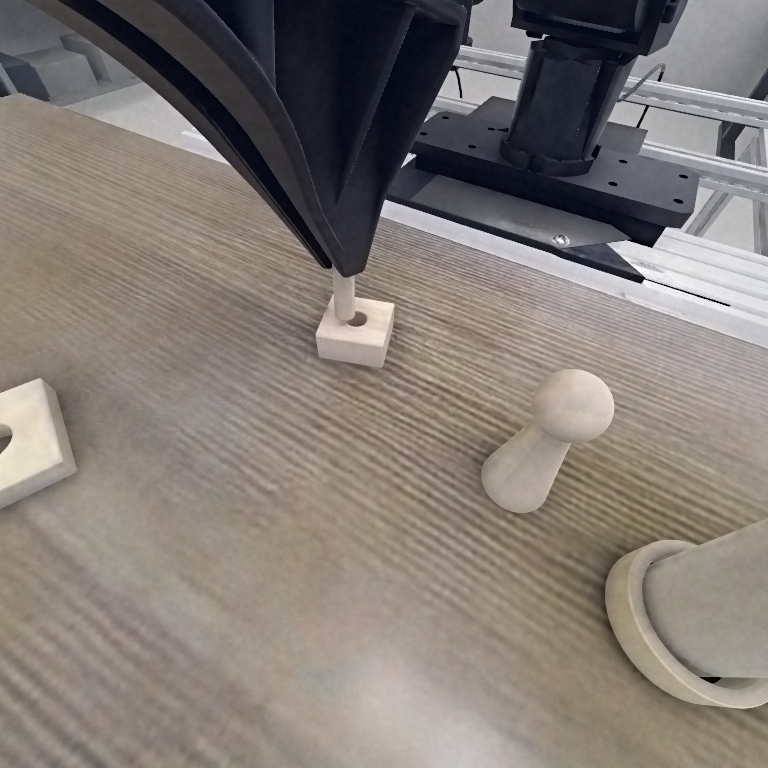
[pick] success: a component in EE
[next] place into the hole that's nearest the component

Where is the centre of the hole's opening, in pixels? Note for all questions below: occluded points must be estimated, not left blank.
x=356, y=318
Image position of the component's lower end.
x=344, y=315
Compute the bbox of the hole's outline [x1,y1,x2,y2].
[345, 310, 366, 325]
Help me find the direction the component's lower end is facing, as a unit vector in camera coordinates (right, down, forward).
[-0.05, 0.69, 0.72]
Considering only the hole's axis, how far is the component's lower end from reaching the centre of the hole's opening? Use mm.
3.5 mm
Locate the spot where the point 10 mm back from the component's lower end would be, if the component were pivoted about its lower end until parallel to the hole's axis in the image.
x=343, y=297
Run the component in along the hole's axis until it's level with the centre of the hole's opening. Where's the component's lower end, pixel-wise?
x=345, y=321
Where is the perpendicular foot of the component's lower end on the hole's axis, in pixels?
x=356, y=312
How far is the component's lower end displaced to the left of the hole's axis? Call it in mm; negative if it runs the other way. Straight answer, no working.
5.0
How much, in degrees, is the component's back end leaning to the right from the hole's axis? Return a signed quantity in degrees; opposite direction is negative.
1
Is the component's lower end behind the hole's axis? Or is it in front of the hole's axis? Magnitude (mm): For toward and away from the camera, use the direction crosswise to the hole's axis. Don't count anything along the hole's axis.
In front, 1.8 mm
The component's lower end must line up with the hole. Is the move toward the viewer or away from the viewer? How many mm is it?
Away, 1.8 mm
